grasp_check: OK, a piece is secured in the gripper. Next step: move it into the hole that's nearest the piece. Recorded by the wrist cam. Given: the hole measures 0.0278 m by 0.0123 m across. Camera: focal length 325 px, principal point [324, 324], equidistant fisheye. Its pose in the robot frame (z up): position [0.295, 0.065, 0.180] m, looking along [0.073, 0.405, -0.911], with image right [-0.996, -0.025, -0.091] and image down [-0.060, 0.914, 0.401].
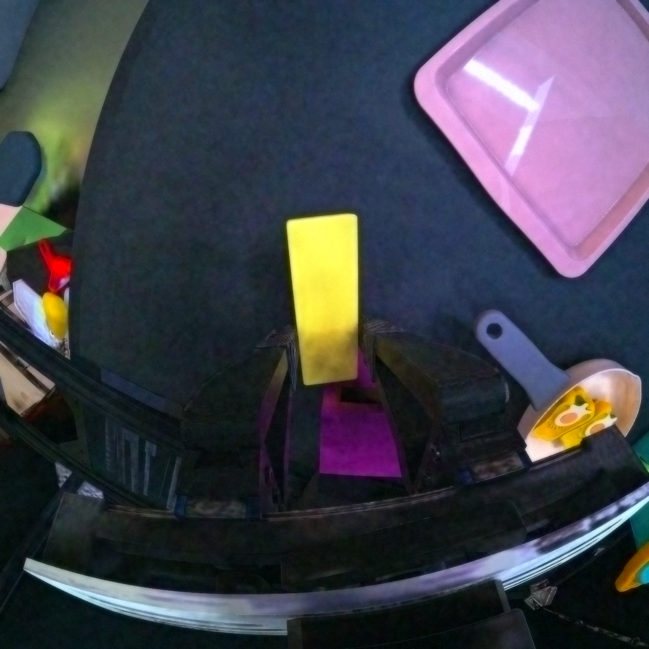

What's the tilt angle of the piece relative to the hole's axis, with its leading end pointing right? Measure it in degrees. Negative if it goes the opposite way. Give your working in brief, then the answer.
Leading end at [329, 377]
50 mm back along its center line: [323, 279]
If it were straight, that would be at [333, 276]
The difference has a component of 8.5 px left
At about 2.41 px/mm, that's 8.5 / 2.41 = 3.5 mm
Its tail end leans asin(3.5 / 50) = 4° that way, so its leading end points right
Answer: 4
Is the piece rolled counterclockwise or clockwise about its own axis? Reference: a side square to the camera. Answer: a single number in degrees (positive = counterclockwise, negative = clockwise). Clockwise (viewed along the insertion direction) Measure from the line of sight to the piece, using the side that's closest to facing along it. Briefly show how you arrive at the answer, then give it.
Across its leading end, its midline runs from [303, 380] to [355, 373]
Square to the camera, that would run from [303, 378] to [355, 375]
So it's rolled about 6° counterclockwise
Answer: 6
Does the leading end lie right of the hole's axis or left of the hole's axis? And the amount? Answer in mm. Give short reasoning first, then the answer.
Leading end at [329, 377], hole at [370, 395]
Gap along the axis ≈ 4.1 mm
Pushed straight in, it lands at [329, 384]
Its miss has a component of 42.0 px left
Scale that way ≈ 2.08 px/mm
Offset = 42.0 / 2.08 = 20.2 mm
Answer: Left, 20.2 mm
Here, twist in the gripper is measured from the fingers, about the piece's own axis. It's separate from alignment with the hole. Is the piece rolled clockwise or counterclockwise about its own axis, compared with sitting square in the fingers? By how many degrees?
Counterclockwise, 3°
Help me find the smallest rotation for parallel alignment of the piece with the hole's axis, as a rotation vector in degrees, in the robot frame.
[5, 0, -4]
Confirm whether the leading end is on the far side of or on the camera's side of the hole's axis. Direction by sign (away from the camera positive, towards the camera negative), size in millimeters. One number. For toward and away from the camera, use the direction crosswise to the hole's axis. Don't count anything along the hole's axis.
7.1
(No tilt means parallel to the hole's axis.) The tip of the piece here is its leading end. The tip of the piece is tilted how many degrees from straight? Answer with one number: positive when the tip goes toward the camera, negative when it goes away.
-5°
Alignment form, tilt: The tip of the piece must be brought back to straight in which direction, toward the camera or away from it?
The tip must be brought back 5° toward the camera.
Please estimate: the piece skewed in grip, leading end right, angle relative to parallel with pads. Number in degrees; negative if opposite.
0
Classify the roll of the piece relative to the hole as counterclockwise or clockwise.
Counterclockwise
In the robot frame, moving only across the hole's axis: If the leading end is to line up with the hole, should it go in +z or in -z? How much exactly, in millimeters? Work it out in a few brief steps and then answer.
Move right ≈ 20.1 mm, along [-1.00, 0.00, 0.02]
Move away from the camera ≈ -7.1 mm, along [-0.02, 0.00, -1.00]
z: 20.1 × 0.02 + -7.1 × -1.0 = 7.5 mm
Answer: +z, 7.5 mm
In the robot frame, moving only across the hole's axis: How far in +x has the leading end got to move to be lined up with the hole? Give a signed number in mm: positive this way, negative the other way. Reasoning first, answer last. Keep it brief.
Move right ≈ 20.1 mm, along [-1.00, 0.00, 0.02]
Move away from the camera ≈ -7.1 mm, along [-0.02, 0.00, -1.00]
x: 20.1 × -1.0 + -7.1 × -0.02 = -20.0 mm
Answer: -20.0
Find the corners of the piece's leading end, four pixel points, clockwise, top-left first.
[302, 373], [353, 367], [357, 380], [303, 386]
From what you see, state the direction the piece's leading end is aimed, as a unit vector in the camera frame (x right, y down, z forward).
[0.06, 0.88, 0.48]
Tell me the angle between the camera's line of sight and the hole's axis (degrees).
54°
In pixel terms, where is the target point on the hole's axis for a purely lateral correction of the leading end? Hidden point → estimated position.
[371, 388]
